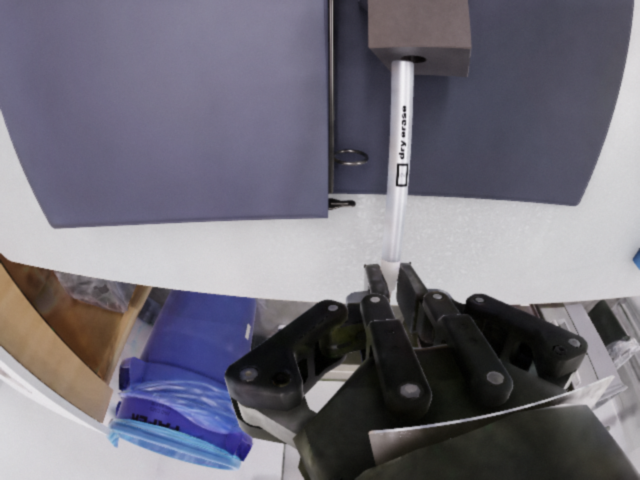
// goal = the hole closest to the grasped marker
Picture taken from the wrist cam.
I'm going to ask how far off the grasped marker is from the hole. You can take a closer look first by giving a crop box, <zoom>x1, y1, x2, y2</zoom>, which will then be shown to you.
<zoom>360, 30, 460, 130</zoom>
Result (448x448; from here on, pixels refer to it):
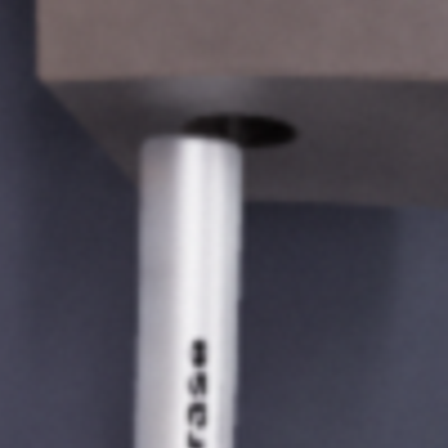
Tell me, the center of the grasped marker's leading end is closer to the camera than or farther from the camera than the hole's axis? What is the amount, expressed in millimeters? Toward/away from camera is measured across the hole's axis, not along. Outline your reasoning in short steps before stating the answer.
Leading end at (190,142), hole at (240,131)
Gap along the axis ≈ 2.2 mm
Pushed straight in, it lands at (190,122)
Its miss has a component of 6.7 px closer to the camera
Scale that way ≈ 2.72 px/mm
Offset = 6.7 / 2.72 = 2.5 mm
So: 2.5 mm closer
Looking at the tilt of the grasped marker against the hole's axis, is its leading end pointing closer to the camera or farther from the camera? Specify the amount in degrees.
7° closer
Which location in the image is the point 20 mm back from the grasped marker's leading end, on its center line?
(187,327)
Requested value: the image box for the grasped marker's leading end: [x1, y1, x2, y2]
[141, 133, 240, 150]
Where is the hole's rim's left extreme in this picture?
(181,128)
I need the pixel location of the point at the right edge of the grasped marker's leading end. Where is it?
(240,145)
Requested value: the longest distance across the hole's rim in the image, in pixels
117
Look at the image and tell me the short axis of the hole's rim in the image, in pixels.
33
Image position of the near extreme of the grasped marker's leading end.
(189,133)
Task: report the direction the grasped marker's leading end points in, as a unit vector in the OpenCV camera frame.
[0.00, -0.91, -0.41]
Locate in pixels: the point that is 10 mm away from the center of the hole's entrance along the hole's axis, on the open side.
(240,219)
